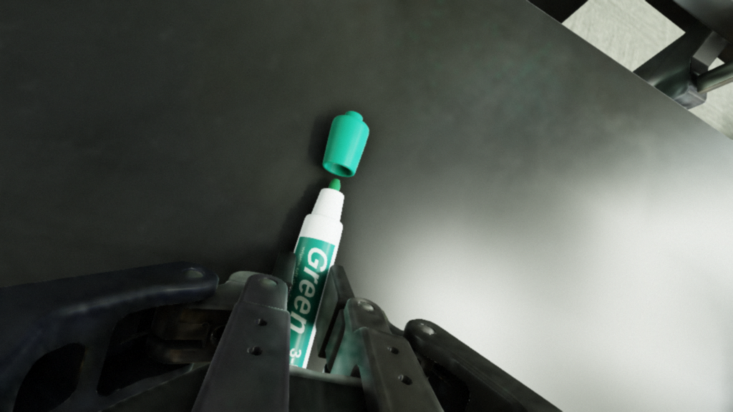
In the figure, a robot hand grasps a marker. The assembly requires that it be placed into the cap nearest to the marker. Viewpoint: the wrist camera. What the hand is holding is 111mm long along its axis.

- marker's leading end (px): (336, 179)
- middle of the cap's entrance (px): (338, 169)
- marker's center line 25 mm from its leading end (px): (322, 229)
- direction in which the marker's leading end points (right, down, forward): [0.22, -0.91, 0.34]
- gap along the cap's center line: 4.1 mm
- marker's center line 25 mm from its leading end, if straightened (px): (321, 230)
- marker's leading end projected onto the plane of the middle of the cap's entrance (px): (339, 171)
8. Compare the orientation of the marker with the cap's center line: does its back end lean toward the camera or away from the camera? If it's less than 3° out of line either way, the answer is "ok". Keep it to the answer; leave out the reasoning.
toward
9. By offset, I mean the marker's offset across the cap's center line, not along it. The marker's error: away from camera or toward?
Away from the camera.
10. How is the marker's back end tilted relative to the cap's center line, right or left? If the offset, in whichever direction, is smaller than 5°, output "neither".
neither
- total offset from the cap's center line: 2.4 mm
